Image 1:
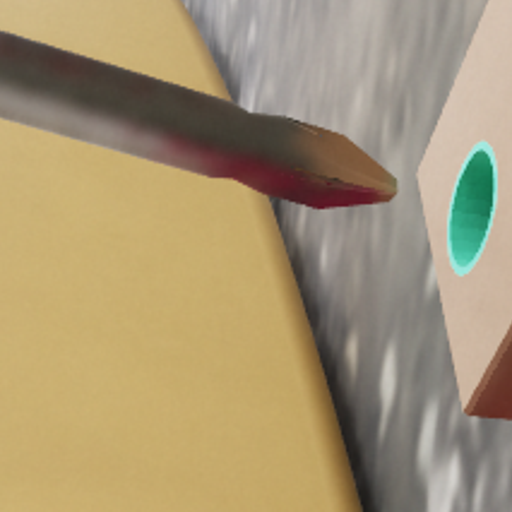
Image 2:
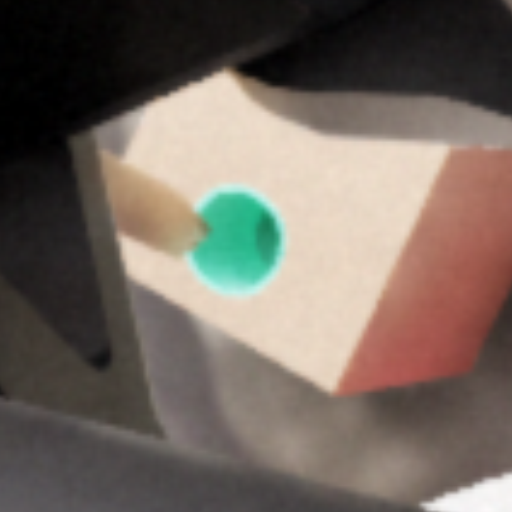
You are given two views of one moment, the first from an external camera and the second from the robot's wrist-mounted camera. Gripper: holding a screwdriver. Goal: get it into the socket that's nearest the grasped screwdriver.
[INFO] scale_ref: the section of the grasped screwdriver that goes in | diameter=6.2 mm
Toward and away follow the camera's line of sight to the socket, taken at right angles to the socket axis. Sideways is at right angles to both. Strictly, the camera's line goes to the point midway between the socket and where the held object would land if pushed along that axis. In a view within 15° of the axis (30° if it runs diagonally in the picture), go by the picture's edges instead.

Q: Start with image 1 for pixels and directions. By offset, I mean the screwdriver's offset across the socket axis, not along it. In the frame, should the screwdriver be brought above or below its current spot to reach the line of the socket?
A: Below
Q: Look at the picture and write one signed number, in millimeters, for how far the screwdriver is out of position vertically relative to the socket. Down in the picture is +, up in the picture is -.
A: -0.7 mm
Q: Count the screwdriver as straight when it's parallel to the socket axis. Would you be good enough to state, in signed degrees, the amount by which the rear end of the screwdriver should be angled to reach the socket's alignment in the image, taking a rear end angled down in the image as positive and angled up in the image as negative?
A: +7.5°
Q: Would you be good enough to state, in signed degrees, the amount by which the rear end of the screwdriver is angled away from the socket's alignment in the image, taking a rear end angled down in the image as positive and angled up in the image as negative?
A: -7.5°
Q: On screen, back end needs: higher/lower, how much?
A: Lower, 7.5°
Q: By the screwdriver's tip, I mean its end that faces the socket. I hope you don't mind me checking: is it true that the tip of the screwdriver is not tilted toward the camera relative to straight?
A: Yes
